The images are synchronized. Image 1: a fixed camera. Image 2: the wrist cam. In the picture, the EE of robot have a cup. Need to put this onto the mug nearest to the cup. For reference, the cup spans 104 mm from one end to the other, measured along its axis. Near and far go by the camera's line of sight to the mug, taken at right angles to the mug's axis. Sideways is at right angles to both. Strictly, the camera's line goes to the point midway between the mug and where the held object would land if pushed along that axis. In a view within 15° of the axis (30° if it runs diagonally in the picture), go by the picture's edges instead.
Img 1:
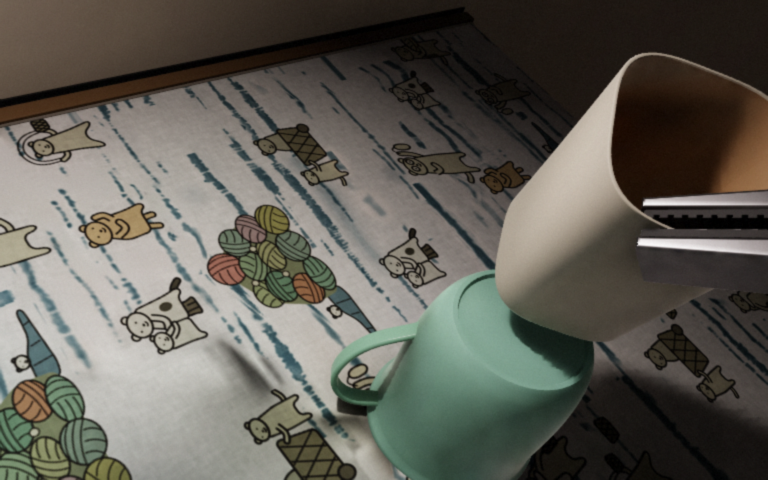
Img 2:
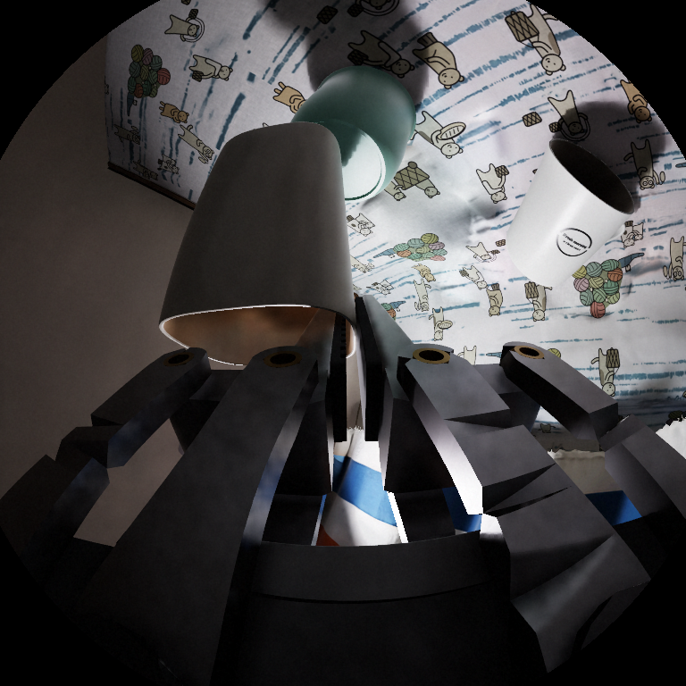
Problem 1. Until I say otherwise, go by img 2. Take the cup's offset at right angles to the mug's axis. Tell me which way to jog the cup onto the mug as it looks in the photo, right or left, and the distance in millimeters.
Right, 24.0 millimeters
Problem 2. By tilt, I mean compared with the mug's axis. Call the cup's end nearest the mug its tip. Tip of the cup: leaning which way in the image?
Left
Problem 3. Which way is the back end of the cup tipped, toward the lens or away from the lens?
Toward the lens
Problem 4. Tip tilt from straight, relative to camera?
9.5° away from the camera.
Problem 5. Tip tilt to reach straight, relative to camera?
9.5° toward the camera.
